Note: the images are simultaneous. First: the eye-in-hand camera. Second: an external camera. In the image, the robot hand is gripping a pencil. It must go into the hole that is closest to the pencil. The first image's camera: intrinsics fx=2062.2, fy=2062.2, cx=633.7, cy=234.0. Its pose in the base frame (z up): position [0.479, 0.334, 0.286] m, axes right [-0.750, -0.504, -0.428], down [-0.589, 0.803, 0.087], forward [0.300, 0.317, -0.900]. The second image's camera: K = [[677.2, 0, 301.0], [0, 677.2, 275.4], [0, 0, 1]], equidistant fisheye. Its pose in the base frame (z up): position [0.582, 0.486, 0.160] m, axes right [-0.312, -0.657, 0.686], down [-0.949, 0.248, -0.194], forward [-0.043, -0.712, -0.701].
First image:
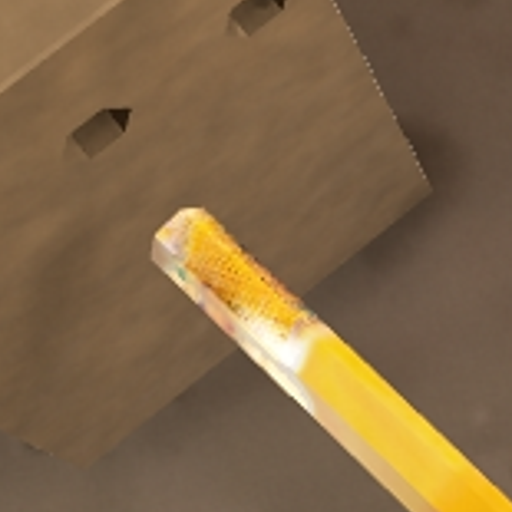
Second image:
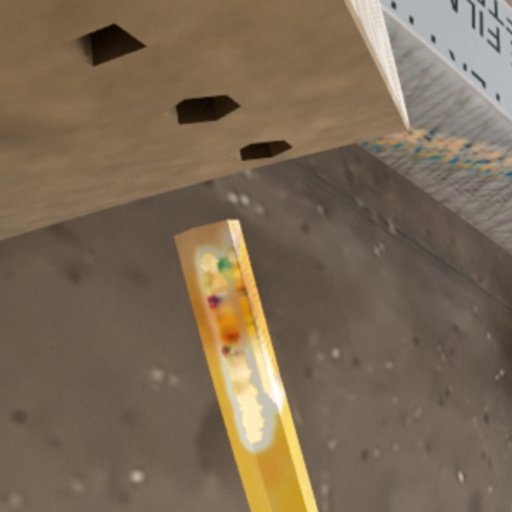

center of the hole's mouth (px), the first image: [96, 134]
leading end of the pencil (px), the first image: [176, 232]
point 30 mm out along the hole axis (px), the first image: [252, 329]
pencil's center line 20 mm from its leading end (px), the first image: [295, 347]
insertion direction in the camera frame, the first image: [-0.64, -0.73, 0.23]
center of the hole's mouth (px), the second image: [201, 110]
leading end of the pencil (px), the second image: [206, 227]
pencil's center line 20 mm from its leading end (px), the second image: [249, 387]
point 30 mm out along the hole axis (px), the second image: [241, 350]
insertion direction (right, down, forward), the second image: [-0.18, -0.98, 0.10]
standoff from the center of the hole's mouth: 14.8 mm
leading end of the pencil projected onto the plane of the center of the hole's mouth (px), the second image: [189, 114]
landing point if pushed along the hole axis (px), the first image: [101, 138]
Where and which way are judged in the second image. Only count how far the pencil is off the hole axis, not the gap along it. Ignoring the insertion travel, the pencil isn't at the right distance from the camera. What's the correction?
Bring it closer to the camera.
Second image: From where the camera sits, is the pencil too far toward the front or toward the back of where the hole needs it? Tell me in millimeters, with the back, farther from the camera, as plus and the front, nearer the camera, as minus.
+0.7 mm
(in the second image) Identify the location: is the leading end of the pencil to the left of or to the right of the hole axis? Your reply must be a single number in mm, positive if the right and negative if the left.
-1.6
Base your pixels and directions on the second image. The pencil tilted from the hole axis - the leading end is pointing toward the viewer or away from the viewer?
toward
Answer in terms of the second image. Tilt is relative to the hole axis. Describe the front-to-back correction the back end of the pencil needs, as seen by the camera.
Leaning toward the camera
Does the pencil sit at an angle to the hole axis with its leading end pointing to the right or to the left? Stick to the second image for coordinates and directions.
left
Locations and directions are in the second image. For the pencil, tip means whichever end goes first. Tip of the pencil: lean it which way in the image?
Right
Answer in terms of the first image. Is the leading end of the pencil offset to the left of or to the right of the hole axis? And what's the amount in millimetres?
0.1 mm right
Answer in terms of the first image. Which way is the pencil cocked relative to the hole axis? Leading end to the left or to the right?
left
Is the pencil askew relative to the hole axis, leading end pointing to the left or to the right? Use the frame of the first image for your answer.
left
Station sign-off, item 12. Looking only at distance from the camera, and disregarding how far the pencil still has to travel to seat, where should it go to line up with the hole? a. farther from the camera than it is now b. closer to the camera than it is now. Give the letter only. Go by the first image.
b
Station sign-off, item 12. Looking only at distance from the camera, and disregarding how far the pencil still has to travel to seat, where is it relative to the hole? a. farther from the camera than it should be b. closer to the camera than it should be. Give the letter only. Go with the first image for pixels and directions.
a
